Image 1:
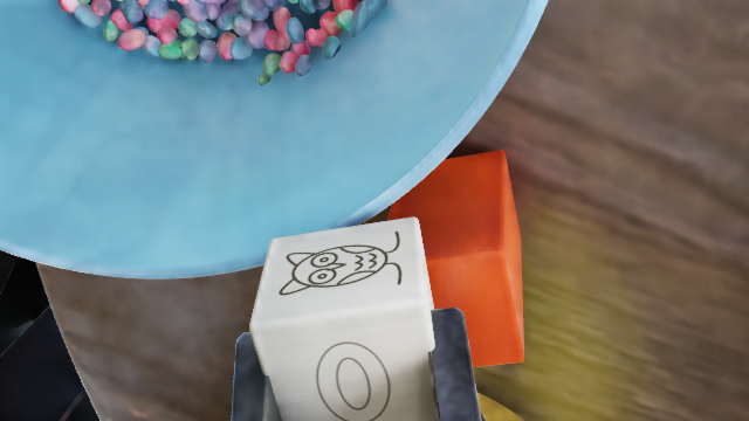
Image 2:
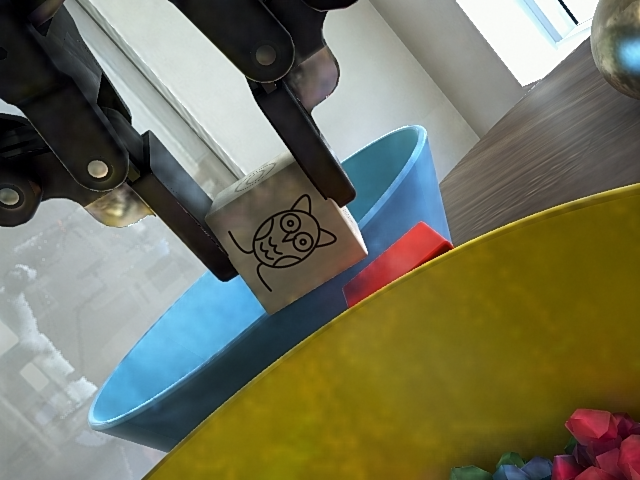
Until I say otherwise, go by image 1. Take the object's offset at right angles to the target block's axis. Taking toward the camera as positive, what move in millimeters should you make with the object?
-7 mm
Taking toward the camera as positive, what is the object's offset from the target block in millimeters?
7 mm
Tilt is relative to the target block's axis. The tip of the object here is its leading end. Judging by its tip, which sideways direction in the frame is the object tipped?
Left
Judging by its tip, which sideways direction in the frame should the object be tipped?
Right
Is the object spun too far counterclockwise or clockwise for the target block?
Clockwise
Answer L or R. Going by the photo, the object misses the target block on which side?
L
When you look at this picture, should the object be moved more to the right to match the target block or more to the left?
right
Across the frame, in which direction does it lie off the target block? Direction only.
left
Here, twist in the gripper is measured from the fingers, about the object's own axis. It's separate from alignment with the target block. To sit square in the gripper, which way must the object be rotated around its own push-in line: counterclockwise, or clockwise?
It must be rotated clockwise, by 1.7 degrees.
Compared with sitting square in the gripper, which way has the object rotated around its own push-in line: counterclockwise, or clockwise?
It has rotated counterclockwise, by 1.7 degrees.
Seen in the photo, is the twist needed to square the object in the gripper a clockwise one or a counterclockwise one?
It's a clockwise twist.
